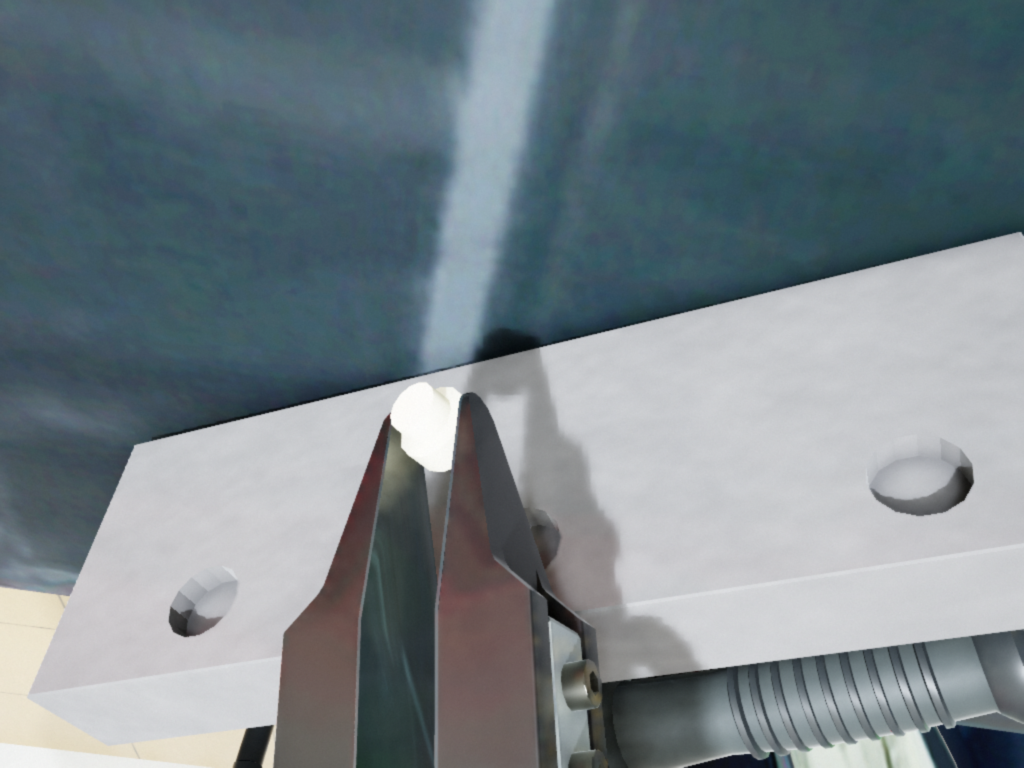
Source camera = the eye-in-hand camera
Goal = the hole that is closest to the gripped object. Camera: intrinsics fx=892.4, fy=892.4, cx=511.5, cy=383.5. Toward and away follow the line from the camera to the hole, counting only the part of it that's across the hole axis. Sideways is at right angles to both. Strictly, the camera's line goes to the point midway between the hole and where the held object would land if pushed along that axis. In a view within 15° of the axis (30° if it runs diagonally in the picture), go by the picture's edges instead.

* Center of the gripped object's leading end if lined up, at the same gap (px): [440, 422]
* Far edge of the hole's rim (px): [500, 516]
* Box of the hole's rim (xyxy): [477, 507, 560, 583]
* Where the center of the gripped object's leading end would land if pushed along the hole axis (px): [532, 561]
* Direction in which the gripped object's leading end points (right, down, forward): [0.57, 0.52, 0.64]
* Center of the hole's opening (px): [518, 544]
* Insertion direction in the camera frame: [0.35, 0.66, 0.67]
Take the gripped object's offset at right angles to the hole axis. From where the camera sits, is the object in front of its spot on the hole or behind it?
in front
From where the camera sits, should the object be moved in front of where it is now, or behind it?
behind
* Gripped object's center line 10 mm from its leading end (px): [411, 405]
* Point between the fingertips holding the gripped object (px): [441, 396]
